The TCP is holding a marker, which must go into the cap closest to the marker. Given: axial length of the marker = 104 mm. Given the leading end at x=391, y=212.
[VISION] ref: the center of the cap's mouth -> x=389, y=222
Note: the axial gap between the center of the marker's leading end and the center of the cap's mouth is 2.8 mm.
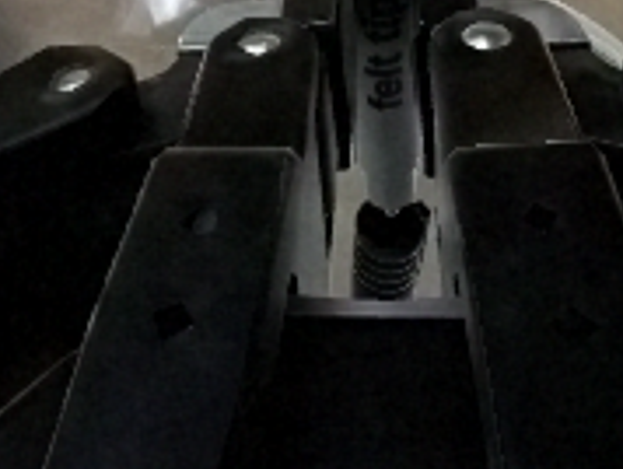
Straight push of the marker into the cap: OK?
No. Tilt the marker's tail end 6° right and 2° farther from the camera, pivoting on its leading end. Then push it straight in.
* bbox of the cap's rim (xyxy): [359, 196, 420, 249]
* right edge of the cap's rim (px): x=420, y=227
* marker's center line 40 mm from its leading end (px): x=383, y=55
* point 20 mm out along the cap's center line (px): x=398, y=148
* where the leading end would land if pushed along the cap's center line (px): x=390, y=221
